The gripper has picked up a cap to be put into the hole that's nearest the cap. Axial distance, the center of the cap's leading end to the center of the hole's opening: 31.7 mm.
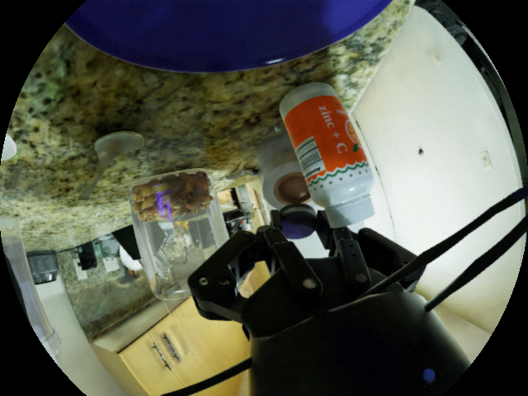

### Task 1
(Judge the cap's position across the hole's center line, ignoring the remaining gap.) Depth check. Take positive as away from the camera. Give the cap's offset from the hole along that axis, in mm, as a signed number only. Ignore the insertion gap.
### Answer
+5.9
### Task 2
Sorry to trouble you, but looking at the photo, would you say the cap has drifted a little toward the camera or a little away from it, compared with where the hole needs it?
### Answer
away
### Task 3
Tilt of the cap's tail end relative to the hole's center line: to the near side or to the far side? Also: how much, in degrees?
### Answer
1° to the far side
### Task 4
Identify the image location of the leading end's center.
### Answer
(296, 216)
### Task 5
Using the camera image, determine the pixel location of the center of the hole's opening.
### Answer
(296, 190)
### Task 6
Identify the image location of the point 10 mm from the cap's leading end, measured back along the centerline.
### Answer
(297, 224)
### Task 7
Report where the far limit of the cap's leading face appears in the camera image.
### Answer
(297, 228)
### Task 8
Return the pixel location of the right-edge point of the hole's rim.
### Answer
(314, 187)
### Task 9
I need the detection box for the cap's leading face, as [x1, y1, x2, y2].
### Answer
[276, 202, 316, 228]
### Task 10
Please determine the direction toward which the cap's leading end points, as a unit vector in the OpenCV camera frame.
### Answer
[0.02, -0.70, 0.71]
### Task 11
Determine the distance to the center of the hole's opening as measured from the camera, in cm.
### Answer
19.9 cm
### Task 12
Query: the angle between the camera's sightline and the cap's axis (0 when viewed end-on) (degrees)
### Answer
51
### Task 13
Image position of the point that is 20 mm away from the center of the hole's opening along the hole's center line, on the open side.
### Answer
(298, 203)
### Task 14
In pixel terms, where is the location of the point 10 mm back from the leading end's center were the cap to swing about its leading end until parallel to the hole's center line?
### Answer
(297, 224)
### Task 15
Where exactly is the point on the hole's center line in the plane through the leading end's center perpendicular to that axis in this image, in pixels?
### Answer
(299, 212)
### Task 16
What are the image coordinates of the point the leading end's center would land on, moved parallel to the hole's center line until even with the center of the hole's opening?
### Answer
(293, 194)
